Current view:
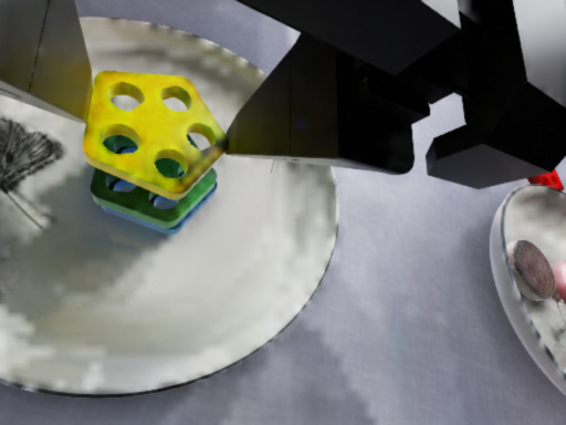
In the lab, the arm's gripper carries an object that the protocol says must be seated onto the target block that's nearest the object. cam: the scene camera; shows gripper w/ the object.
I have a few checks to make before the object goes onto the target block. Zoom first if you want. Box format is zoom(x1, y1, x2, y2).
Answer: zoom(0, 50, 270, 320)
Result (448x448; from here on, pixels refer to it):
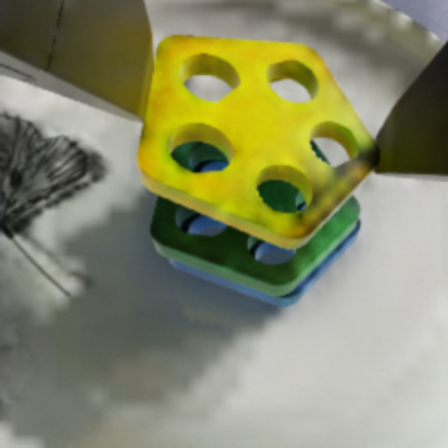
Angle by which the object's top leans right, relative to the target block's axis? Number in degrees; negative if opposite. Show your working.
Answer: Lower end at (262, 144)
10 mm back along its center line: (268, 122)
If it were straight, that would be at (262, 117)
The difference has a component of 5.8 px right
At about 4.72 px/mm, that's 5.8 / 4.72 = 1.2 mm
Its top leans asin(1.2 / 10) = 7° that way, so its lower end points left
Final answer: 7
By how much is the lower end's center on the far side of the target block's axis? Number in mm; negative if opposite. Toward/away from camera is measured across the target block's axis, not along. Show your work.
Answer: Lower end at (262, 144), target block at (259, 195)
Gap along the axis ≈ 18.3 mm
Pushed straight on, it lands at (261, 185)
Its miss has a component of 9.9 px to the far side
Scale that way ≈ 3.05 px/mm
Offset = 9.9 / 3.05 = 3.2 mm
Final answer: 3.2
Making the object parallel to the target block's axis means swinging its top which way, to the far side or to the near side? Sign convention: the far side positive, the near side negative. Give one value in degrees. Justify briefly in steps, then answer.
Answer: If it were straight, the object would be seen about 38° from end-on
It's seen about 31° from end-on
Its top leans 38 - 31 = 7° to the near side, so its lower end points to the far side
Final answer: 7
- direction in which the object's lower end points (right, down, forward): [-0.49, 0.29, 0.82]
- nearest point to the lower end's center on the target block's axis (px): (259, 154)
